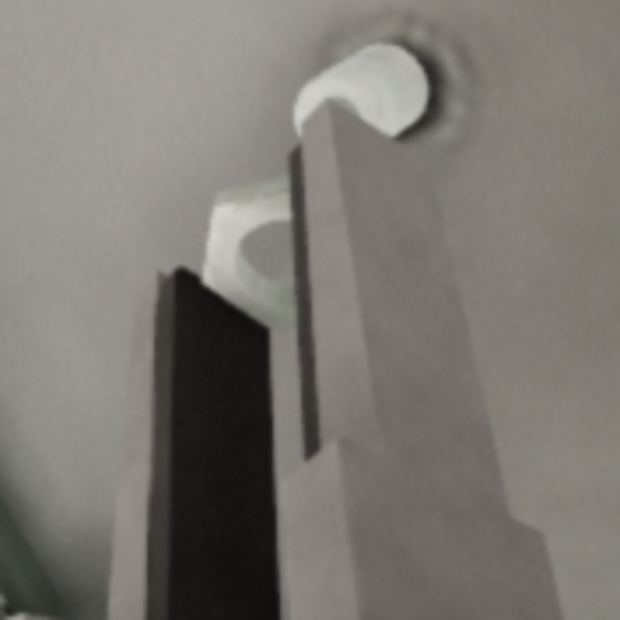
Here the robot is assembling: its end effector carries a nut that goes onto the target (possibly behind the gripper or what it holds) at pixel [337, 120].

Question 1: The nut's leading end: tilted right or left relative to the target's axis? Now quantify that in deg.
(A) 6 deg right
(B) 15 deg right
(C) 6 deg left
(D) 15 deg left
D
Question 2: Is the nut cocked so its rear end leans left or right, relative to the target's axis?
Right
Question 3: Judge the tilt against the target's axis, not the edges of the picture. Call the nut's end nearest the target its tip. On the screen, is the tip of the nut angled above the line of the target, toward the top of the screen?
Yes
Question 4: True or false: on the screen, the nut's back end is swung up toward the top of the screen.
False
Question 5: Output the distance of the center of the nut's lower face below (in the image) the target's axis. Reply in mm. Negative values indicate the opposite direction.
8
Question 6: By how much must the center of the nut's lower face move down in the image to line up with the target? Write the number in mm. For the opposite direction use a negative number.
-8
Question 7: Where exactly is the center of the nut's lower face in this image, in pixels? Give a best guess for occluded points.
[293, 243]
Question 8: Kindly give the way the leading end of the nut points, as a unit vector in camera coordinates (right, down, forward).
[0.07, -0.63, 0.78]
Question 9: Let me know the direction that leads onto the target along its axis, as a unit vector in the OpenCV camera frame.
[0.34, -0.33, 0.88]
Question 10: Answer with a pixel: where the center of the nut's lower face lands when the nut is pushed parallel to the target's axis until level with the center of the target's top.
[357, 190]
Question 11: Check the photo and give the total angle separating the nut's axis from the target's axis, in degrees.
24 deg
